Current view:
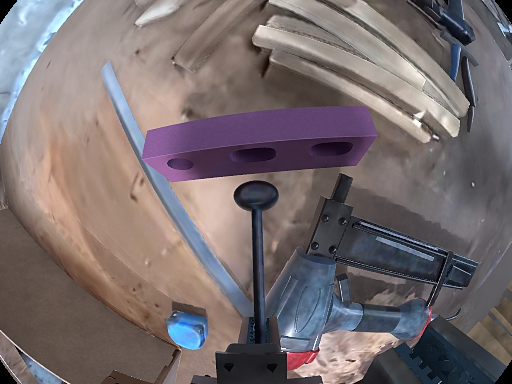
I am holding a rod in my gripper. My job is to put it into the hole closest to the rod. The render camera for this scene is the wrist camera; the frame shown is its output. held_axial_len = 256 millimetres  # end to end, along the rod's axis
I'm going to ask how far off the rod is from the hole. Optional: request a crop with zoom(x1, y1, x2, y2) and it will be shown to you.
zoom(120, 70, 420, 370)
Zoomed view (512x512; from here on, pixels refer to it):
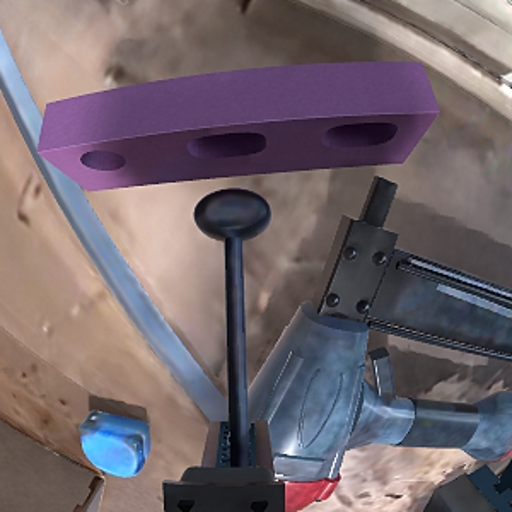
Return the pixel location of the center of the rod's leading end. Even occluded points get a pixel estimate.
(231, 192)
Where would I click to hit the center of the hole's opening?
(227, 146)
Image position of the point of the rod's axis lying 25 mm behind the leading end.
(232, 238)
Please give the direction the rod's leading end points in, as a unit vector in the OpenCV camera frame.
[-0.02, -0.93, 0.37]
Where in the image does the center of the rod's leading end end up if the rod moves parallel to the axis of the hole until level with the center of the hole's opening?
(229, 157)
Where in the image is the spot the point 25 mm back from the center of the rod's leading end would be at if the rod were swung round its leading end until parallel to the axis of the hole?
(234, 239)
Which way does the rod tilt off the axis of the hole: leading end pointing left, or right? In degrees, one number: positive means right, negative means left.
1
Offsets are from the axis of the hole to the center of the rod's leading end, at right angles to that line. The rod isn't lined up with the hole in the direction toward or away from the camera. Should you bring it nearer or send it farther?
Nearer
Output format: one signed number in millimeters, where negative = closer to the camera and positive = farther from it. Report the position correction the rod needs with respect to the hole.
-12.7
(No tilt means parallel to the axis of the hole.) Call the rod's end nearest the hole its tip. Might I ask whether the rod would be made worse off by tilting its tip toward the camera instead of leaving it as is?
No
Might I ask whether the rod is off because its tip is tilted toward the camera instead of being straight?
No
